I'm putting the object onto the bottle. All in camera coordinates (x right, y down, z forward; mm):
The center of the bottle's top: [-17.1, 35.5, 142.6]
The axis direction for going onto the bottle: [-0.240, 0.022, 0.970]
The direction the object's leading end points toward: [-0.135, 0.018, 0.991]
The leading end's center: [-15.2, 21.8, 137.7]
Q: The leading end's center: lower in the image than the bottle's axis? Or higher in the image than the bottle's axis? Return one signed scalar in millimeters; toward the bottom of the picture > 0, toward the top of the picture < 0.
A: -13.6
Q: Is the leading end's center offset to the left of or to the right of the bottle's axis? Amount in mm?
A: right, 0.6 mm
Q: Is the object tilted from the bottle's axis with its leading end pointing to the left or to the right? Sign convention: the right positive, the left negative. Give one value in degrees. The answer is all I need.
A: 6
